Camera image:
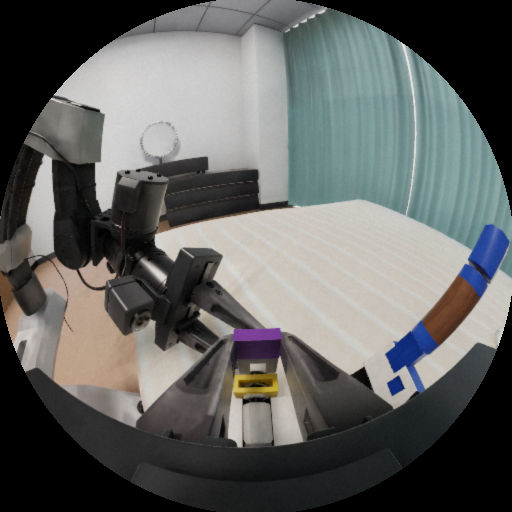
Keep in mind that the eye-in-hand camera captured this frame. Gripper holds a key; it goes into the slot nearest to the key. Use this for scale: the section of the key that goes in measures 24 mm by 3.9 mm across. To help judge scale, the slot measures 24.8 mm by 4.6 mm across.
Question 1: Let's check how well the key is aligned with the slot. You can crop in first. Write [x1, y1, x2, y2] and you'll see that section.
[220, 310, 320, 410]
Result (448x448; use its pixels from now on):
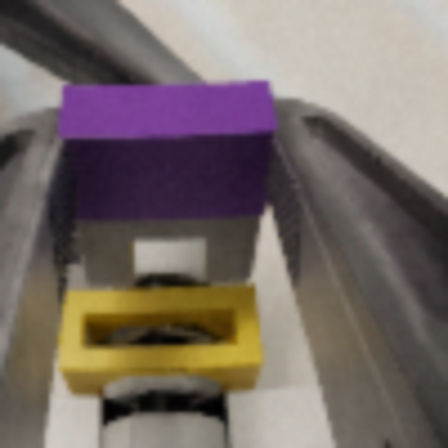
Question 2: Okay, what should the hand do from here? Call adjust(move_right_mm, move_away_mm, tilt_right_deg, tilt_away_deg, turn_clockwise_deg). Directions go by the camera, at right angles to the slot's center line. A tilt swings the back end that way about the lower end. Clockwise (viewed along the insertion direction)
adjust(-1.8, -3.3, -1, -6, 0)
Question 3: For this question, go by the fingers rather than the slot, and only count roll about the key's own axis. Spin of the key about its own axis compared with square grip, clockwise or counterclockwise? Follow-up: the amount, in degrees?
Clockwise, 1 deg
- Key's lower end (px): (168, 282)
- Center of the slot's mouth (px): (159, 330)
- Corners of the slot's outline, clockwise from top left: (82, 313), (235, 308), (239, 343), (82, 348)
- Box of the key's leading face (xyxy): [92, 271, 245, 290]
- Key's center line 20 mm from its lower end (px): (168, 214)
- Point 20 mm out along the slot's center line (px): (156, 288)
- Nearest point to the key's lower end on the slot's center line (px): (157, 302)
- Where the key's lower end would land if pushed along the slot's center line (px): (169, 311)
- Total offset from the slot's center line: 4 mm
